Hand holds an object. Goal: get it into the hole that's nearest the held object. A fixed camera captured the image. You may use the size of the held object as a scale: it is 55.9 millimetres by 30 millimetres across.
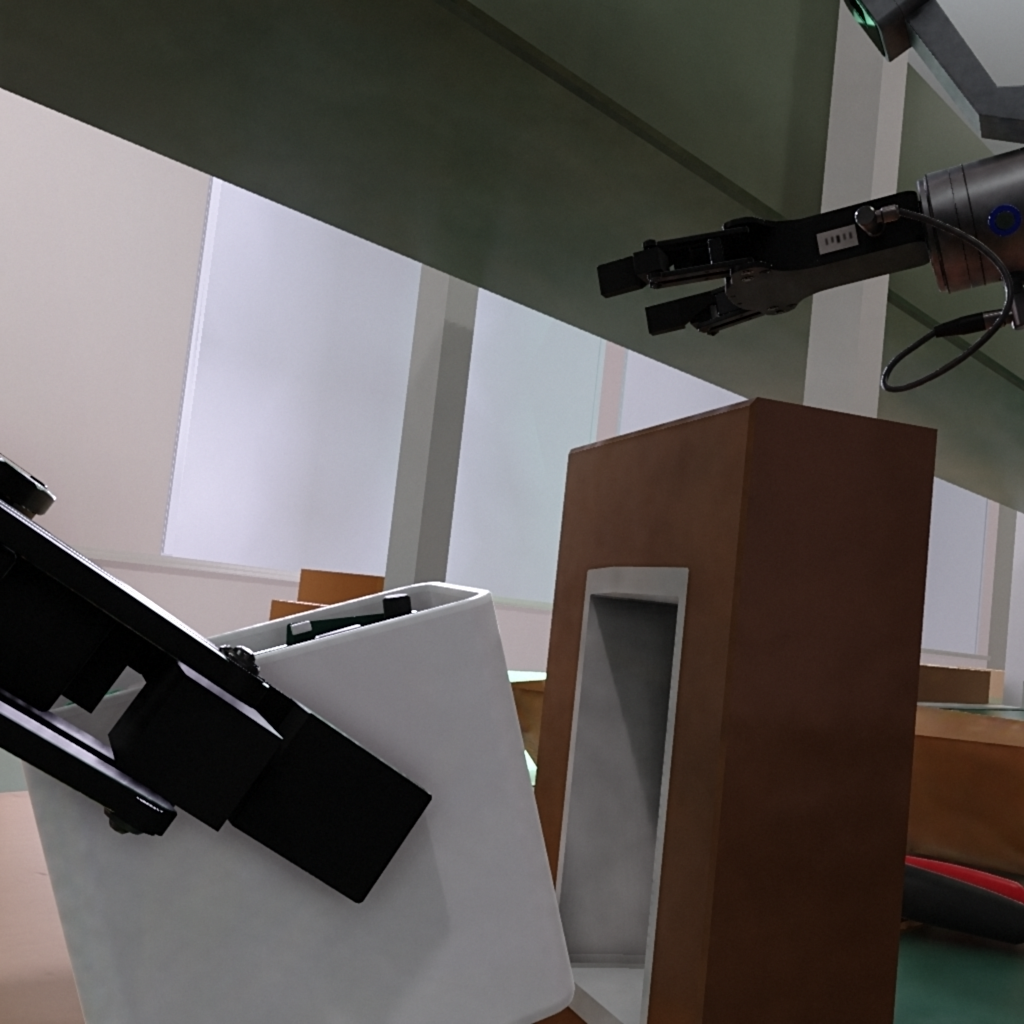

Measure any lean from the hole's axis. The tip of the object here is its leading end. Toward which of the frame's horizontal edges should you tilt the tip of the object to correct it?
Toward the bottom edge
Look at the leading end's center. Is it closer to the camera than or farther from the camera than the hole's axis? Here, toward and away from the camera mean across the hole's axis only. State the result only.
farther
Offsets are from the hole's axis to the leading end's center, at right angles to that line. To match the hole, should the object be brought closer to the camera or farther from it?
Closer
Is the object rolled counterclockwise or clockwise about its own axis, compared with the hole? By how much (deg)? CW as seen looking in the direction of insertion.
3 deg clockwise
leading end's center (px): (504, 777)
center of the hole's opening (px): (611, 791)
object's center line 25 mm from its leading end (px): (333, 833)
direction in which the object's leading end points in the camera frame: [0.91, -0.22, 0.36]
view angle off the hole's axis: 66 deg
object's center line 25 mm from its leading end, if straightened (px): (327, 766)
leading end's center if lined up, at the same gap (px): (510, 785)
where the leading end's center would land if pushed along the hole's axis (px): (605, 784)
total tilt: 20 deg
